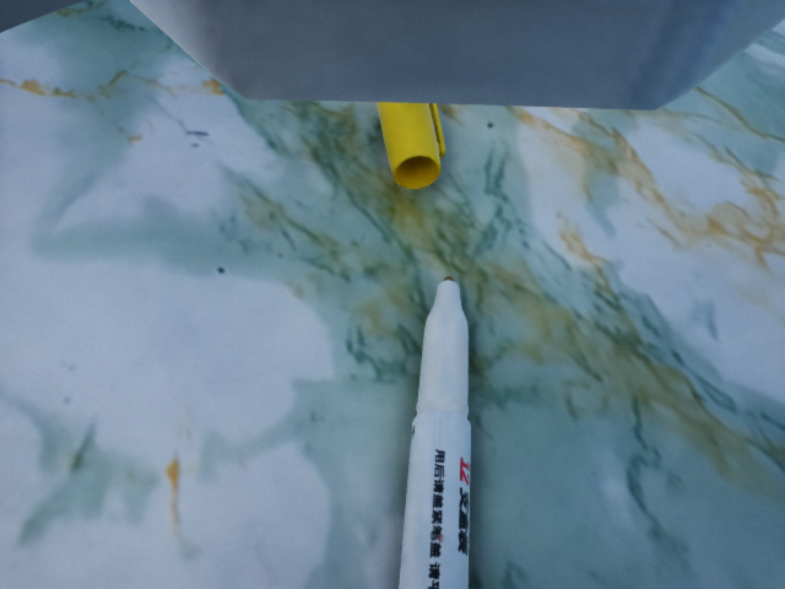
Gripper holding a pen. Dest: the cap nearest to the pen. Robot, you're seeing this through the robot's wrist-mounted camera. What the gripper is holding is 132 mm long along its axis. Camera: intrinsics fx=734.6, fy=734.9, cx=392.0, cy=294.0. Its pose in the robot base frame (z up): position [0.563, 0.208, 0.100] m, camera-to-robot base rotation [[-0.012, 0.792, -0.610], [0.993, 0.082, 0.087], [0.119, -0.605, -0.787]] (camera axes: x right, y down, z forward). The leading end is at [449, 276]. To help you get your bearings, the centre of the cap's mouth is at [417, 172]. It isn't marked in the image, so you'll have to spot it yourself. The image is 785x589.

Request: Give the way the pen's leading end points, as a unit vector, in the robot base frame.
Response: [-1.00, 0.07, 0.01]

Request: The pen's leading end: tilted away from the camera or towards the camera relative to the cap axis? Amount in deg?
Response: 4.0° away

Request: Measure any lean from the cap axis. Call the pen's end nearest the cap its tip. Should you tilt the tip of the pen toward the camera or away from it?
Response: toward

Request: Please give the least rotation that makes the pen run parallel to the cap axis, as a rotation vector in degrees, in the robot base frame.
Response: [0, 0, 13]
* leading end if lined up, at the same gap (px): [438, 271]
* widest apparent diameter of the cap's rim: 43 px
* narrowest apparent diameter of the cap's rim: 30 px
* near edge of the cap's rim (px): [413, 157]

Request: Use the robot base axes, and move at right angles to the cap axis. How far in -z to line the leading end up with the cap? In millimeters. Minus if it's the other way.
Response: -2
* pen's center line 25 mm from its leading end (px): [443, 385]
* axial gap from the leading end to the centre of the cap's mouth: 27 mm

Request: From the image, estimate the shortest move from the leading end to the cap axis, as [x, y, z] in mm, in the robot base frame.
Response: [0.4, -2.5, 1.9]

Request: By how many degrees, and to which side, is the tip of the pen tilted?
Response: 11.9° to the right

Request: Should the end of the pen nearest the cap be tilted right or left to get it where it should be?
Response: left
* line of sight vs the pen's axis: 50.7°

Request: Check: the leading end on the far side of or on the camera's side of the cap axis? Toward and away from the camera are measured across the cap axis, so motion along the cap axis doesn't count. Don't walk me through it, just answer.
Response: far side

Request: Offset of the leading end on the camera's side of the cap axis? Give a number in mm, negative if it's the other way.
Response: -3
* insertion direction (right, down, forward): [-0.13, -0.80, 0.58]
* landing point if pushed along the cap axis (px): [427, 178]

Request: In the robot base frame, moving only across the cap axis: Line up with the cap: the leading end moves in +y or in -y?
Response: -y
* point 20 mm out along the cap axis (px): [432, 242]
